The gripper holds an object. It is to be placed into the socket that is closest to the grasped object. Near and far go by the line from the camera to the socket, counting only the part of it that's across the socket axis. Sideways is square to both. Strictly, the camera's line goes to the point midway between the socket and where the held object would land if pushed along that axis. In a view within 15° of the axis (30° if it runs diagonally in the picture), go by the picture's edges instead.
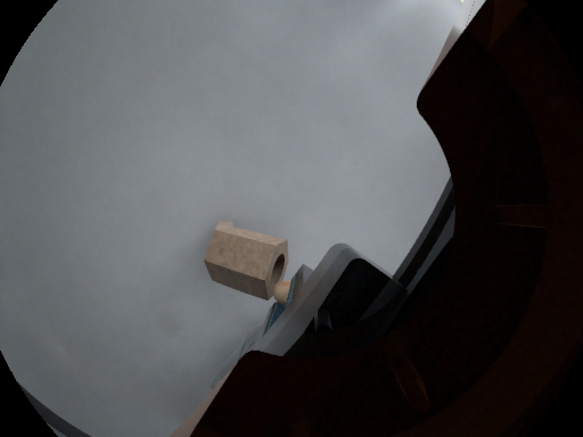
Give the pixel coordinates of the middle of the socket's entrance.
(278, 269)
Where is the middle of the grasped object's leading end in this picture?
(274, 289)
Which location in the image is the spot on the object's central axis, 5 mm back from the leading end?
(283, 292)
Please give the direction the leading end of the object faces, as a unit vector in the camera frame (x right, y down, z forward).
[-0.93, -0.18, 0.33]
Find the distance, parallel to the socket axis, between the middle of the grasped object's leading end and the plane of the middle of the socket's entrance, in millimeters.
3 mm
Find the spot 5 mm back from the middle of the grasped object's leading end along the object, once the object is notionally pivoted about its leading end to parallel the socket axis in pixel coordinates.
(283, 291)
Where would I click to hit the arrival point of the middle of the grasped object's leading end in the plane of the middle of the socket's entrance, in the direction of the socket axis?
(268, 287)
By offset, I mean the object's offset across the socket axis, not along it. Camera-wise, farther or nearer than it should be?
Nearer
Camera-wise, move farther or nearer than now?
Farther
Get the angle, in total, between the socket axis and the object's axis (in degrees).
2 degrees
